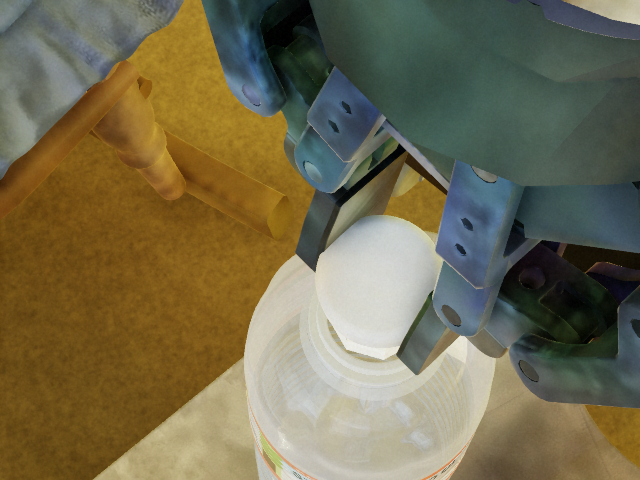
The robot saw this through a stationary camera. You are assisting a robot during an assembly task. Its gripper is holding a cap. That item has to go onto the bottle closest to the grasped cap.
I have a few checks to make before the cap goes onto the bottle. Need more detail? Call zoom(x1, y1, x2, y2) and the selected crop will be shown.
zoom(260, 160, 500, 400)
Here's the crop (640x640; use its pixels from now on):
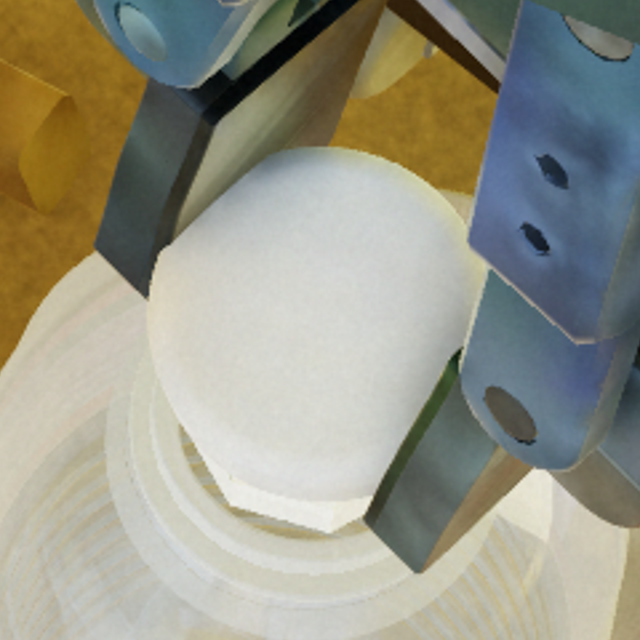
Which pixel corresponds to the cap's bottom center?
(325, 333)
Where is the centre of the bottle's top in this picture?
(316, 380)
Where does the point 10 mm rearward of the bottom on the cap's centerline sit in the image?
(317, 312)
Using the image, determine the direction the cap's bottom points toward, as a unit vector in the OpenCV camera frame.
[0.10, 0.19, 0.98]
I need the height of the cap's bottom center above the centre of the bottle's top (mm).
13 mm
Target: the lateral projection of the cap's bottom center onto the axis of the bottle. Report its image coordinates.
(324, 334)
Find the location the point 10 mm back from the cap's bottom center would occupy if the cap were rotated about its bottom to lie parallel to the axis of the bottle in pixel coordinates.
(332, 295)
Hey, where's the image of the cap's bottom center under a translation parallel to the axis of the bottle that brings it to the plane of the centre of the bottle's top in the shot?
(317, 379)
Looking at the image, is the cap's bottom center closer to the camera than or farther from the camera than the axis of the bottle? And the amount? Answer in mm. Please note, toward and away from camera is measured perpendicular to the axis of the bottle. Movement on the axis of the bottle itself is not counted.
0 mm
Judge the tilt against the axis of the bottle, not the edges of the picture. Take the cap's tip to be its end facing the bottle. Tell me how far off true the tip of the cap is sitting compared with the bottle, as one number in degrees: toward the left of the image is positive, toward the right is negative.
-5°
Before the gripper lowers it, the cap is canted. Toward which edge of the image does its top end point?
Left
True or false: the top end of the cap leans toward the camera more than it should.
True
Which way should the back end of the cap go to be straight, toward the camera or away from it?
Away from the camera, by 9°.
